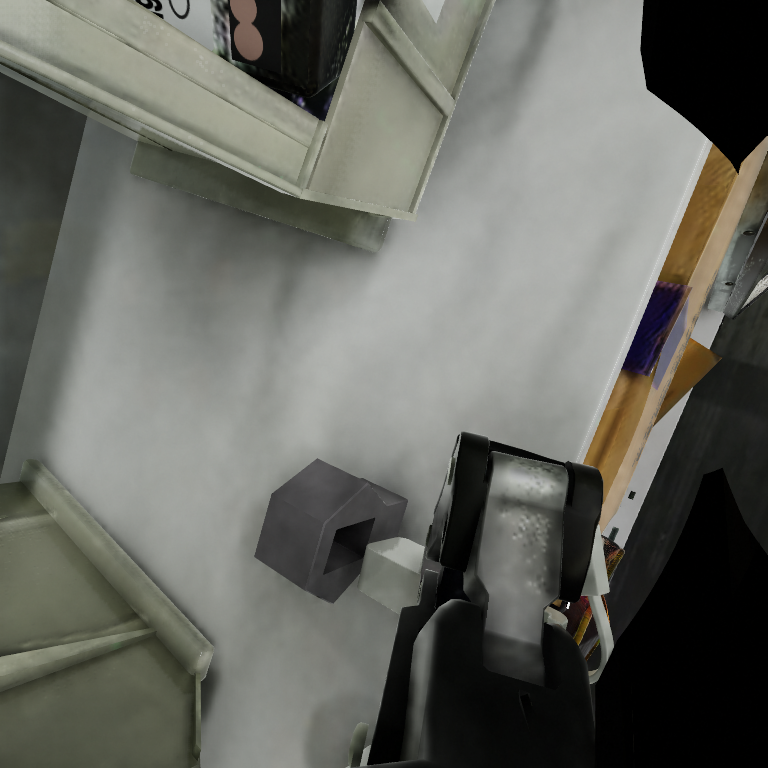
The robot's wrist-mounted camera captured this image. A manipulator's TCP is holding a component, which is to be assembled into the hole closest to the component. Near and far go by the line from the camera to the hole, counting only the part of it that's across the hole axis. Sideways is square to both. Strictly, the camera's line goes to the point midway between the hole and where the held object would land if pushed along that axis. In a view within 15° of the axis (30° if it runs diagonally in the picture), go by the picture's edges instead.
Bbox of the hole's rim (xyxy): [322, 517, 375, 575]
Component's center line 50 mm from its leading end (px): [494, 623]
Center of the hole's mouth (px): [350, 544]

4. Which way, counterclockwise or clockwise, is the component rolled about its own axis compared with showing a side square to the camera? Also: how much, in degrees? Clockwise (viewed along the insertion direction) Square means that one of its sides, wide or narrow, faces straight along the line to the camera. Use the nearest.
Counterclockwise, 25 deg
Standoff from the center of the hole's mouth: 6.7 mm

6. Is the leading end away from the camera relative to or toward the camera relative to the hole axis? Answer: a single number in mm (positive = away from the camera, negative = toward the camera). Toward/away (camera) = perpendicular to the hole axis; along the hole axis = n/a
+13.3
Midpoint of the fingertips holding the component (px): [442, 584]
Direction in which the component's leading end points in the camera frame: [-0.76, -0.19, 0.62]
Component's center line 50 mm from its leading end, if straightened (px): [499, 628]
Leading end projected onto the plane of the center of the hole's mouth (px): [363, 551]
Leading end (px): [377, 559]

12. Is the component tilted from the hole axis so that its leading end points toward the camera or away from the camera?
Away

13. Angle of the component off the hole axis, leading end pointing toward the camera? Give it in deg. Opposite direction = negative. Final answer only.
-9

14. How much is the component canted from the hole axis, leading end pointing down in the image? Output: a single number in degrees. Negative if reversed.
+1
